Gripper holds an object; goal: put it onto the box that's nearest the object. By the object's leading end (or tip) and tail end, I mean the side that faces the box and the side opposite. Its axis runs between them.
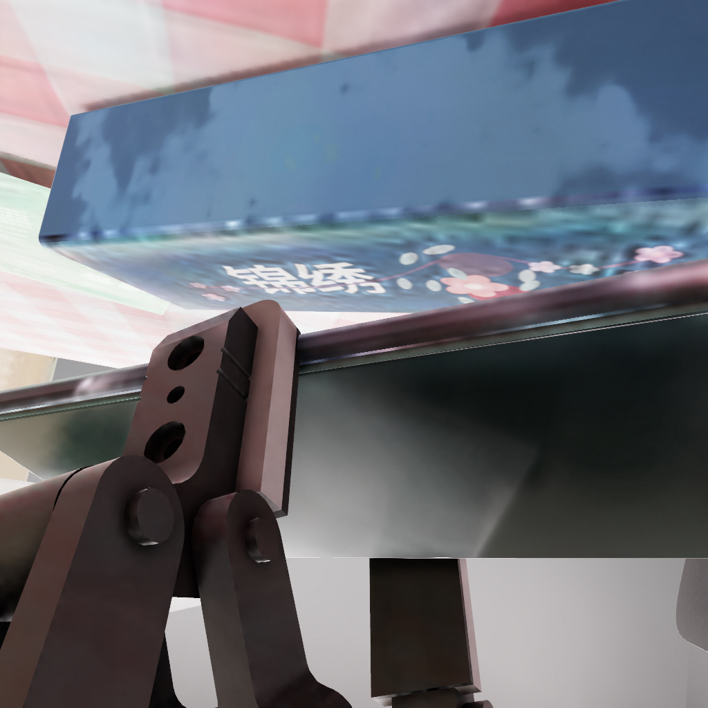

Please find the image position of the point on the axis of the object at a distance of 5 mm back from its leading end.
[343, 470]

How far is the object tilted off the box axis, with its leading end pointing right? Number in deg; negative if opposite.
4

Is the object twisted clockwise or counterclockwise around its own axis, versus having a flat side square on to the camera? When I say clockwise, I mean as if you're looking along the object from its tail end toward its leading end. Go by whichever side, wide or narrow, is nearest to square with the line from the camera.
counterclockwise

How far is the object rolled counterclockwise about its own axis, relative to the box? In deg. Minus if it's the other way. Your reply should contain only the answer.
3

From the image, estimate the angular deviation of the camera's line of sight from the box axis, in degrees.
72

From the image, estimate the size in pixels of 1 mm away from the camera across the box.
1.4

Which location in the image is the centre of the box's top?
[377, 279]

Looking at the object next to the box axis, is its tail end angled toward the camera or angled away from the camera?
toward

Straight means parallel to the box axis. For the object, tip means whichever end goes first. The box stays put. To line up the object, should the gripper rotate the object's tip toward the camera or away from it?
Rotate the tip 26° toward the camera.

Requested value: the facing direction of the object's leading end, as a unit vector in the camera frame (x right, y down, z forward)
[0.20, -0.77, 0.60]

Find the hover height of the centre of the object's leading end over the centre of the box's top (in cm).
3.74

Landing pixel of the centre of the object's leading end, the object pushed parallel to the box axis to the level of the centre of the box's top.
[375, 278]

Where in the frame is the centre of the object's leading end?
[348, 449]

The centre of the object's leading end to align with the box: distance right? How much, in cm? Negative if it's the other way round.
0.03

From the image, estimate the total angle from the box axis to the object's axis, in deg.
26
